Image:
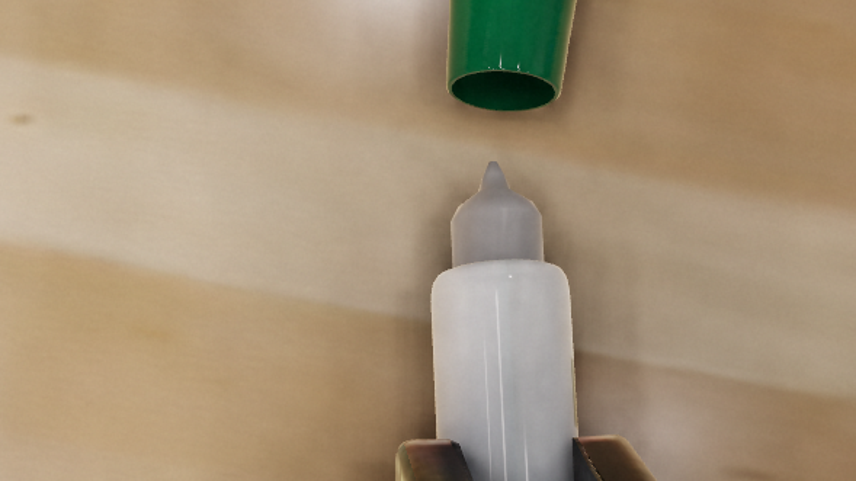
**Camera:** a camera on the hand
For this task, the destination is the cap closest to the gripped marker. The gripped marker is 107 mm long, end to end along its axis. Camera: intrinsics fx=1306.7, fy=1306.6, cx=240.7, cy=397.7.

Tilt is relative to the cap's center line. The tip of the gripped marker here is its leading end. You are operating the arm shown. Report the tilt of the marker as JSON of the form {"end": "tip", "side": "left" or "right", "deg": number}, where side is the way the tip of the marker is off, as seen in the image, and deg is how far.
{"end": "tip", "side": "left", "deg": 8}
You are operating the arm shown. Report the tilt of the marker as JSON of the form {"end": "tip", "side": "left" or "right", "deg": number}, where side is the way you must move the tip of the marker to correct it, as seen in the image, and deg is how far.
{"end": "tip", "side": "right", "deg": 8}
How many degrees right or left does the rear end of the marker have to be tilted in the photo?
8° left.
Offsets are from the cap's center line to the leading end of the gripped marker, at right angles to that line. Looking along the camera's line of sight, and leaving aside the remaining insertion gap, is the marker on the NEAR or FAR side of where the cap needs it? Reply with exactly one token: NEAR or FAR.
NEAR
